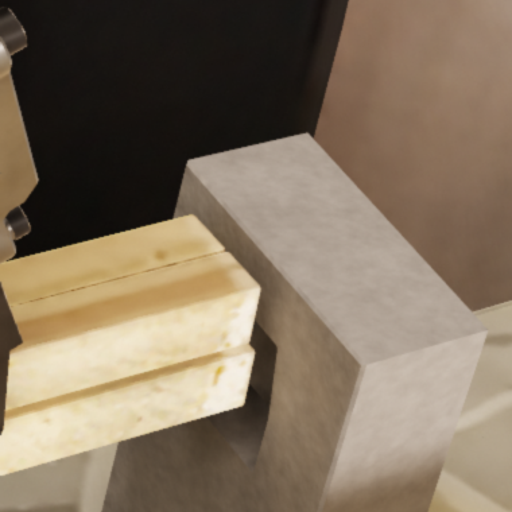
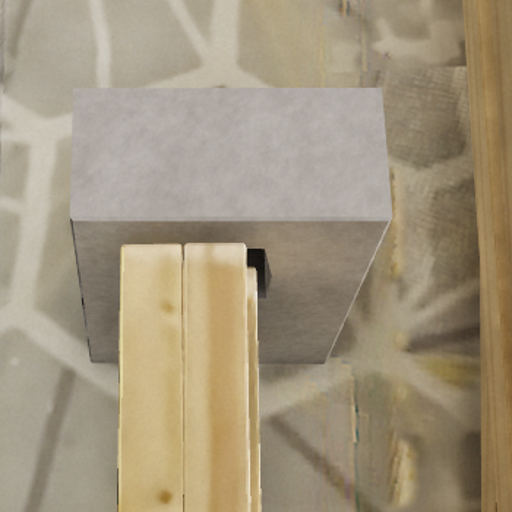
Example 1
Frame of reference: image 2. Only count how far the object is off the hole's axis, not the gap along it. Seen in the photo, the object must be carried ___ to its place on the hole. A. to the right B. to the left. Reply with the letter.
A
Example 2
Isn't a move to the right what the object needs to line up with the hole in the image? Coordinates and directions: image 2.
Yes
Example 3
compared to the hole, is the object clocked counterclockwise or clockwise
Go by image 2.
counterclockwise
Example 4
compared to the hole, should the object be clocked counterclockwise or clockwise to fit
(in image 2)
clockwise
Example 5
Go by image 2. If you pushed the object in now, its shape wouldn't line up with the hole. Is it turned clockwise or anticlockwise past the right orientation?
It's turned anticlockwise past it.
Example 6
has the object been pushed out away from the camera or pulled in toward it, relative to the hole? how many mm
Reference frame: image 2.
pulled in toward the camera, 13 mm
